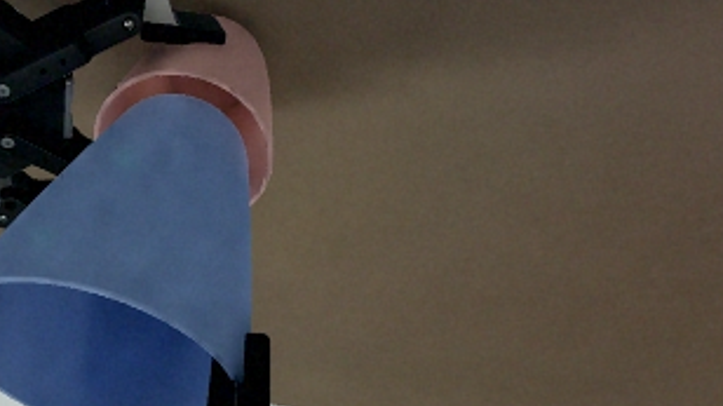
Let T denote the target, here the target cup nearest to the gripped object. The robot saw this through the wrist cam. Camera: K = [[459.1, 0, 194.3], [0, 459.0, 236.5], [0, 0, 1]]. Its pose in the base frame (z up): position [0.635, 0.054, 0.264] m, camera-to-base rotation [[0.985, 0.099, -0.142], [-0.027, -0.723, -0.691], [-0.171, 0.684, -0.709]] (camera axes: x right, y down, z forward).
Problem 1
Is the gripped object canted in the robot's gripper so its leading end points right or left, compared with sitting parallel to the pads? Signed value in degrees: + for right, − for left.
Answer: 5
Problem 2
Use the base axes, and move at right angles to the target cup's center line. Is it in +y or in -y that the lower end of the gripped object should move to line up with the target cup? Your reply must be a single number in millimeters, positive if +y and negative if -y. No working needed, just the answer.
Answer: -4.6
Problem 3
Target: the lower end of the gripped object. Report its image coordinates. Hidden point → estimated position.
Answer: (181, 151)
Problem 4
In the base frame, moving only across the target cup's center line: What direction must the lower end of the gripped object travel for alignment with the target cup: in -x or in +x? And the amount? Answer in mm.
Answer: 0.8 mm -x
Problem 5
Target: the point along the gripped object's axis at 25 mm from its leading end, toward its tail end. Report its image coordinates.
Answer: (167, 188)
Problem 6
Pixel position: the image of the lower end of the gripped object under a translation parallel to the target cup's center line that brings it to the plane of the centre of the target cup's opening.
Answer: (182, 149)
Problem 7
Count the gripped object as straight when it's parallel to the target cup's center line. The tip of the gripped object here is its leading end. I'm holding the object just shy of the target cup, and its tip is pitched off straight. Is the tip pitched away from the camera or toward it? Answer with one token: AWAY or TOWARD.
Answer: TOWARD
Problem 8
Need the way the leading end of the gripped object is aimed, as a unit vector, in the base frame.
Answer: [0.04, 0.02, -1.00]
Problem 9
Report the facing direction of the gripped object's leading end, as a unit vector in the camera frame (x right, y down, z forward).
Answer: [0.21, -0.70, 0.69]
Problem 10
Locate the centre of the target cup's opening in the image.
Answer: (181, 158)
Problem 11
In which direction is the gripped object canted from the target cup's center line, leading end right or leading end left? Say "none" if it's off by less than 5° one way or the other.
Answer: none
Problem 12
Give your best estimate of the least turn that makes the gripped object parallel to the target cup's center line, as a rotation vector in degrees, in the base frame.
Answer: [-1, 2, 0]
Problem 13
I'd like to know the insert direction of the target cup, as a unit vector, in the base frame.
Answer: [0.00, 0.00, -1.00]
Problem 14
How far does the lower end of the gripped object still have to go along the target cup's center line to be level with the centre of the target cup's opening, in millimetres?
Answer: 2.1 mm
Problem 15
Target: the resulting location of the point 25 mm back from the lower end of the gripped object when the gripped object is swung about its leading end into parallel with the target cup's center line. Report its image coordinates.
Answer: (169, 187)
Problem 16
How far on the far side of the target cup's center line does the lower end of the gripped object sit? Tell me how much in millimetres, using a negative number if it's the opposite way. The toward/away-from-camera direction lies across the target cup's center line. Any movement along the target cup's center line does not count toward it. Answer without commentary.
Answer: -4.6
